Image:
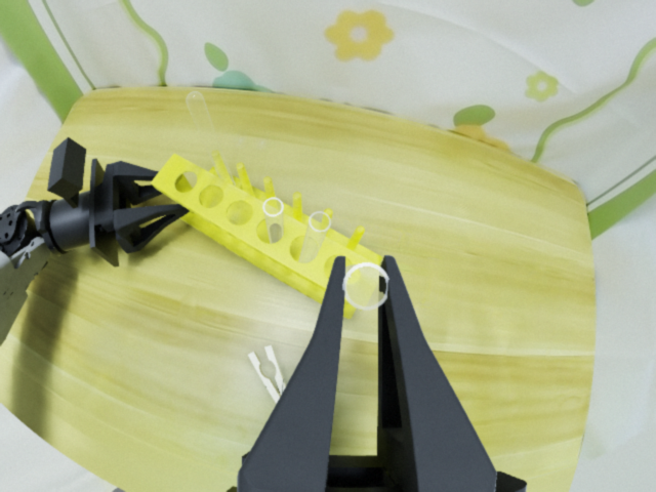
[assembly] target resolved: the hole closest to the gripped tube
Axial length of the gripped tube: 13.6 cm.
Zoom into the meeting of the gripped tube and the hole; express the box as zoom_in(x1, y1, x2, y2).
zoom_in(300, 210, 410, 320)
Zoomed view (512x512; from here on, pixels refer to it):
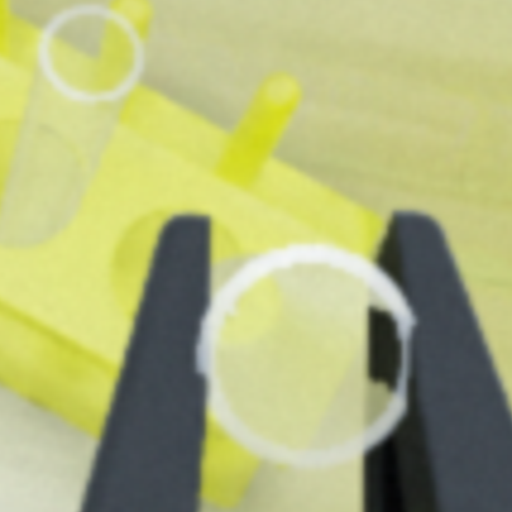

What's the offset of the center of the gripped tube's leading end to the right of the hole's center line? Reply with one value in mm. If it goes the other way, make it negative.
8

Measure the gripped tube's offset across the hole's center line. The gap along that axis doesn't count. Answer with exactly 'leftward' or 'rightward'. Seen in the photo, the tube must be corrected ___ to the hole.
leftward

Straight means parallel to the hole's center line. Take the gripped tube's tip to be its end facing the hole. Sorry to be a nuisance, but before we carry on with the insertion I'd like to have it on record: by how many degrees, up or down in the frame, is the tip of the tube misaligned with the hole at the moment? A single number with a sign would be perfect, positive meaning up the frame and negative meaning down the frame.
+13°

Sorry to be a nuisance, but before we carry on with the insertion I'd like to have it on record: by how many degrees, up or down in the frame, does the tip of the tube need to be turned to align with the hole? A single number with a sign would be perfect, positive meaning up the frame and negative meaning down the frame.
-13°

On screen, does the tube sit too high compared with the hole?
No

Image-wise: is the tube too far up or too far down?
Too far down

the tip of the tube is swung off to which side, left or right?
right

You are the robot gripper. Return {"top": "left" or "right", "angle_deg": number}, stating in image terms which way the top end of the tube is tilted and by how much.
{"top": "left", "angle_deg": 7}
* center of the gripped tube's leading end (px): (235, 301)
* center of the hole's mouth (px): (179, 273)
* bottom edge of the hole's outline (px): (180, 340)
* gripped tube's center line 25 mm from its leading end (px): (241, 305)
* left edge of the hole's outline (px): (112, 272)
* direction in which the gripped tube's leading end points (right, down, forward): [0.04, 0.07, 1.00]

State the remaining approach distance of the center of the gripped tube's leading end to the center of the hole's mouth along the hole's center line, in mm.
Hard to tell from nearly end-on: about 0 to 21 mm. A look from the side would help.
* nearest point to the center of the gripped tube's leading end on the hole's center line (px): (186, 262)
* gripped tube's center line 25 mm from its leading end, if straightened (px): (262, 267)
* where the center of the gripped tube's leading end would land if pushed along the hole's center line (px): (227, 311)
